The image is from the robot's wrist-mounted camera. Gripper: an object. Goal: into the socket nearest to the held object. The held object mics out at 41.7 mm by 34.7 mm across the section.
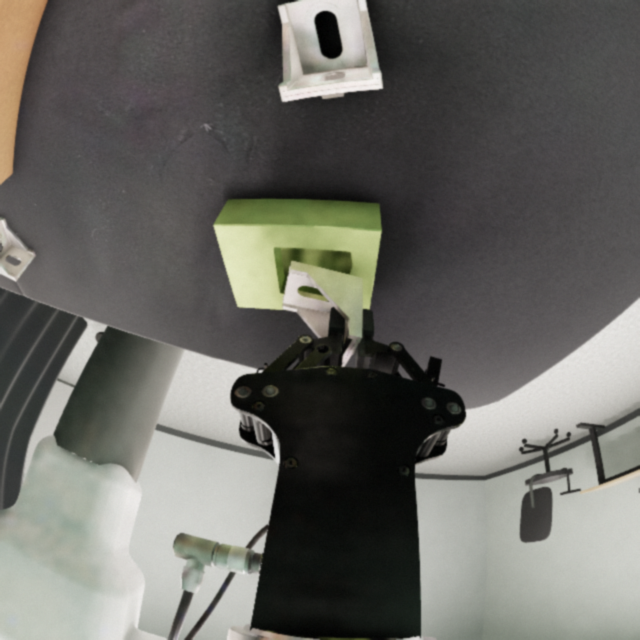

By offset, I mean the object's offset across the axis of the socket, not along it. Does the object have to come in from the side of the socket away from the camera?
Yes
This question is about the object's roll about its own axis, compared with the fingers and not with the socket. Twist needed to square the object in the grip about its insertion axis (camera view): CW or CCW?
CCW
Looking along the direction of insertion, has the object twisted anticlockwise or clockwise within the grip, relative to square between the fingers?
clockwise
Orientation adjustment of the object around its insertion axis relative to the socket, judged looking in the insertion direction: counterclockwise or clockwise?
counterclockwise
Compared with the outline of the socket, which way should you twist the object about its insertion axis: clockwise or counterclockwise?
Twist it counterclockwise.
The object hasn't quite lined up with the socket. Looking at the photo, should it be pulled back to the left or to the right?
It should be pulled back to the left.
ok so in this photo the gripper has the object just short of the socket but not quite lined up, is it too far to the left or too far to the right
too far to the right
